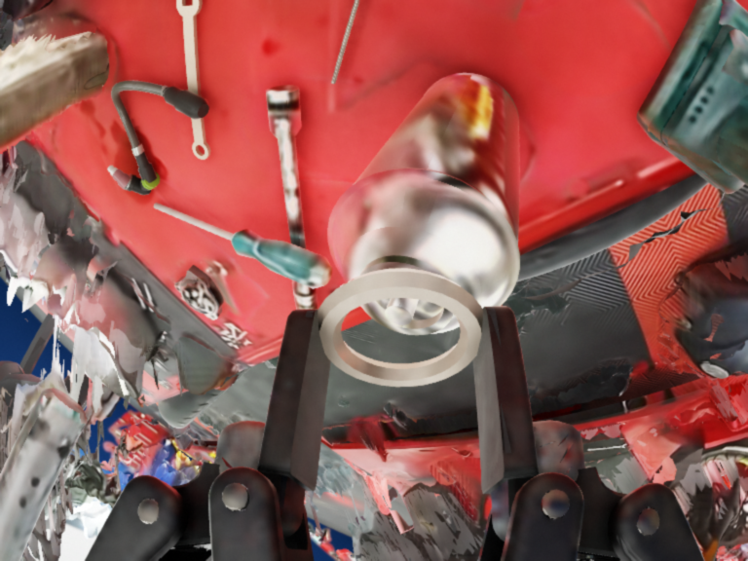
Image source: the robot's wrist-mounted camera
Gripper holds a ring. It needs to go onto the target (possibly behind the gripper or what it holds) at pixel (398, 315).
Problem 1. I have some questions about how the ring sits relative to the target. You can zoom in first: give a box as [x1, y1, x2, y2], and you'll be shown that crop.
[230, 200, 500, 470]
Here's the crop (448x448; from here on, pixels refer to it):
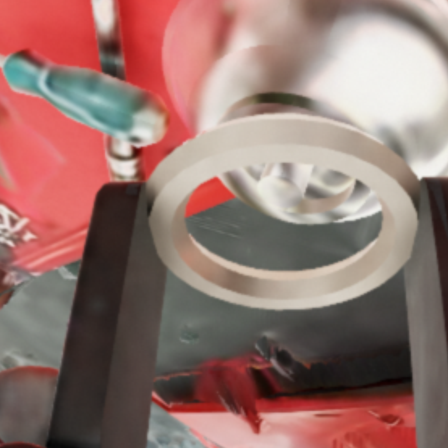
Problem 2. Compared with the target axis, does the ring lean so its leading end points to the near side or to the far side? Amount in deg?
Far side, 4 deg
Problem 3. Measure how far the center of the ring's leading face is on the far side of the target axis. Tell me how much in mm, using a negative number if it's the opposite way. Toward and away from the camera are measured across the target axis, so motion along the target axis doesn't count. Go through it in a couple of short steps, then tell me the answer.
Leading end at (283, 210), target at (279, 192)
Gap along the axis ≈ 11.5 mm
Pushed straight on, it lands at (303, 157)
Its miss has a component of 40.9 px to the near side
Scale that way ≈ 3.98 px/mm
Offset = 40.9 / 3.98 = 10.3 mm
Final answer: -10.3
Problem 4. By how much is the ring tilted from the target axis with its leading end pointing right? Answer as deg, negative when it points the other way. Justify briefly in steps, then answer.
Leading end at (283, 210)
10 mm back along its center line: (282, 266)
If it were straight, that would be at (264, 264)
The difference has a component of 18.3 px right
At about 7.29 px/mm, that's 18.3 / 7.29 = 2.5 mm
Its tail end leans asin(2.5 / 10) = 14° that way, so its leading end points left
Final answer: -14
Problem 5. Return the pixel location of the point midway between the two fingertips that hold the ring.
(283, 208)
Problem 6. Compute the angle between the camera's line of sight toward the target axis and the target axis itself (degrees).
51 deg
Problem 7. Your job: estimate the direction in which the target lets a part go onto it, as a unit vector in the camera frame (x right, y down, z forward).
[0.32, -0.66, 0.68]
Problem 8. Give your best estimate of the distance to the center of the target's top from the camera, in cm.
10.8 cm
